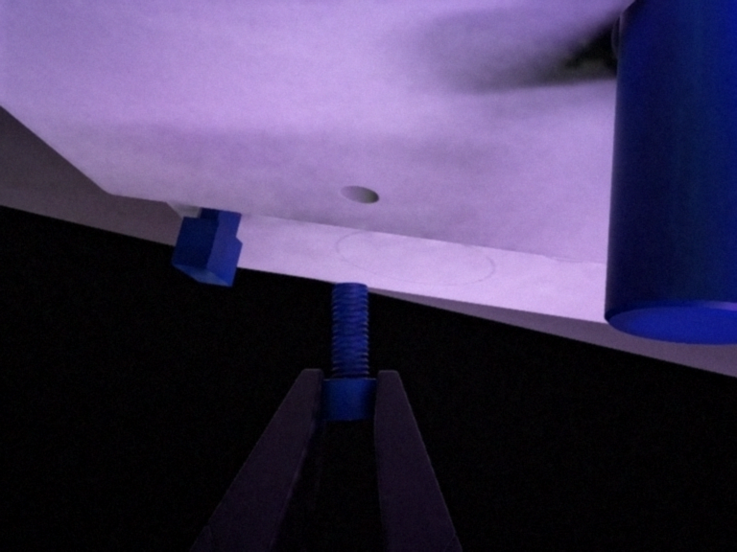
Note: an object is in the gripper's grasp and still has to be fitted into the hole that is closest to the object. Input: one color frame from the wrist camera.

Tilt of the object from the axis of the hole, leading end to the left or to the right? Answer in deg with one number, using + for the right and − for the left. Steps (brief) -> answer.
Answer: Leading end at (350, 286)
20 mm back along its center line: (351, 379)
If it were straight, that would be at (332, 377)
The difference has a component of 18.4 px to the right
At about 4.77 px/mm, that's 18.4 / 4.77 = 3.9 mm
Its rear end leans asin(3.9 / 20) = 11° that way, so its leading end points to the left
So: -11
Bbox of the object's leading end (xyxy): [331, 282, 368, 291]
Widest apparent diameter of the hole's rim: 39 px
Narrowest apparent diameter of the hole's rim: 16 px
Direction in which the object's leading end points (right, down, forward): [-0.02, -0.97, 0.26]
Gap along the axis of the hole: 21.7 mm
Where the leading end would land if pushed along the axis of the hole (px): (366, 197)
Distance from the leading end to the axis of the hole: 1.8 mm
